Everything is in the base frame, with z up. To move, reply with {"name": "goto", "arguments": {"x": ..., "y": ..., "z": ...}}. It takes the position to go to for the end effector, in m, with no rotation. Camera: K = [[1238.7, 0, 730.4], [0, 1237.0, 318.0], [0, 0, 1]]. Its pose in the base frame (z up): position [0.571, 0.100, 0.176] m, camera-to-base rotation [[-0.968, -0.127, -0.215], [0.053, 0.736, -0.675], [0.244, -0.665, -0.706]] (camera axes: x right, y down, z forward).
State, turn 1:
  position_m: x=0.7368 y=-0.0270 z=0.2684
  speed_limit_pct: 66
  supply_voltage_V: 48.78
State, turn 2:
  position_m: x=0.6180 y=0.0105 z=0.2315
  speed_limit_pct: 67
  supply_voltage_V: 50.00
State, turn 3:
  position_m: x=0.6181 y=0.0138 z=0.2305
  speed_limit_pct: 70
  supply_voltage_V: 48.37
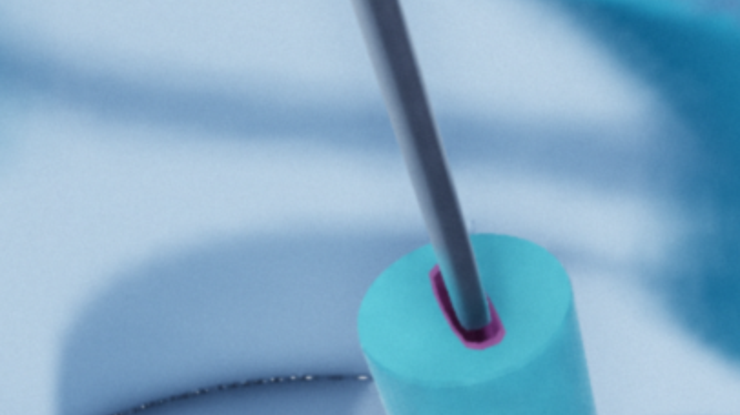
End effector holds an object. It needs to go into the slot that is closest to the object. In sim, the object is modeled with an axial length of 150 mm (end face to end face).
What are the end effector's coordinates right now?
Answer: x=0.6181 y=0.0138 z=0.2305

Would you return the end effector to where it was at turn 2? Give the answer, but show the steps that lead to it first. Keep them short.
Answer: Now at x=0.6181 y=0.0138 z=0.2305
Move by x=-0.0001 y=-0.0033 z=0.0010
x: 0.6181 - 0.0001 = 0.6180
y: 0.0138 - 0.0033 = 0.0105
z: 0.2305 + 0.0010 = 0.2315
Final answer: {"name": "goto", "arguments": {"x": 0.6180, "y": 0.0105, "z": 0.2315}}
